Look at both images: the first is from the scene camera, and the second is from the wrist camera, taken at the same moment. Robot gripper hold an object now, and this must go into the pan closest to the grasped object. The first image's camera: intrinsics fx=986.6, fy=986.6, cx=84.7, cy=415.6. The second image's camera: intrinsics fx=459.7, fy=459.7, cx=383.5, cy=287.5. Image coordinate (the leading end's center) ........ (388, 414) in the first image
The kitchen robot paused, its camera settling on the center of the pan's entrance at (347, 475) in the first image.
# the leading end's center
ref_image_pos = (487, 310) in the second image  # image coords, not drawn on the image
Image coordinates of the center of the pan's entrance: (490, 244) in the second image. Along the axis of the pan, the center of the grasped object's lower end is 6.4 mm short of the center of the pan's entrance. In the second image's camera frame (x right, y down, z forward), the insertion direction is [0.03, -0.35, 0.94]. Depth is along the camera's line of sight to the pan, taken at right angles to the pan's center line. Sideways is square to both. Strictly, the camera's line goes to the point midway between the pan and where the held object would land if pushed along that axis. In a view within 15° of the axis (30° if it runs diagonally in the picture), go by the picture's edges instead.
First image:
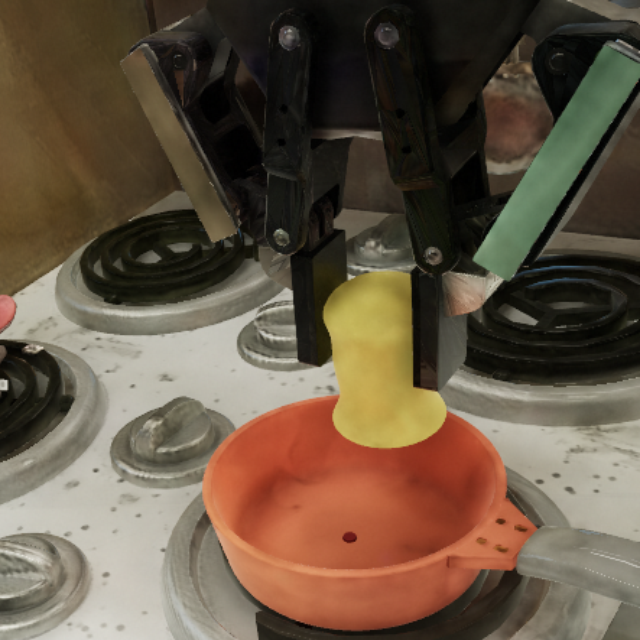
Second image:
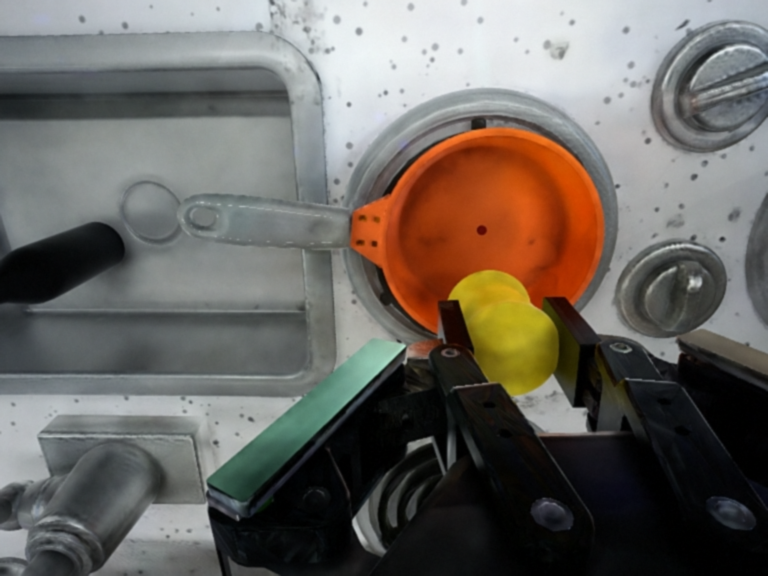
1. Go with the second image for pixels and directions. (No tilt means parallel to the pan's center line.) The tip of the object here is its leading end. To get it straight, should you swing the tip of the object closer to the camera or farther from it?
closer
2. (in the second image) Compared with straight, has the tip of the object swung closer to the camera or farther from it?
farther
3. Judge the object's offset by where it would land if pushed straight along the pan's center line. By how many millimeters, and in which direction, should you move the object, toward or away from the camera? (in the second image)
22.4 mm toward the camera
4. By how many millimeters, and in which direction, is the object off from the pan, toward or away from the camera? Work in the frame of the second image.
22.4 mm away from the camera
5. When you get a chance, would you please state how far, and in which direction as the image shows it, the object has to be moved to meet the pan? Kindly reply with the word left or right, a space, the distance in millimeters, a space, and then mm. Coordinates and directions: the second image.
right 13.7 mm
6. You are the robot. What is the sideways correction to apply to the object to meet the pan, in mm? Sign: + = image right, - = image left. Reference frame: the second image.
+13.7 mm
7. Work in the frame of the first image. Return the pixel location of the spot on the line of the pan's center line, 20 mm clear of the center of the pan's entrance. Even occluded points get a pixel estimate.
(344, 421)
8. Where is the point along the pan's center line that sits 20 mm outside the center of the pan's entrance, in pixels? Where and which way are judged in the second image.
(500, 259)
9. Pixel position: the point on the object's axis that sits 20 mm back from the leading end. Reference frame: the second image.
(497, 328)
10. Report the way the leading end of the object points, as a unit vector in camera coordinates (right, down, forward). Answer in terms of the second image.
[0.04, -0.27, 0.96]
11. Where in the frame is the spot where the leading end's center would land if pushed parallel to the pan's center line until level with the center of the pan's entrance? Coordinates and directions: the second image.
(484, 304)
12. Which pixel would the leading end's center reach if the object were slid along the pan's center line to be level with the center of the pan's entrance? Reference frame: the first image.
(389, 430)
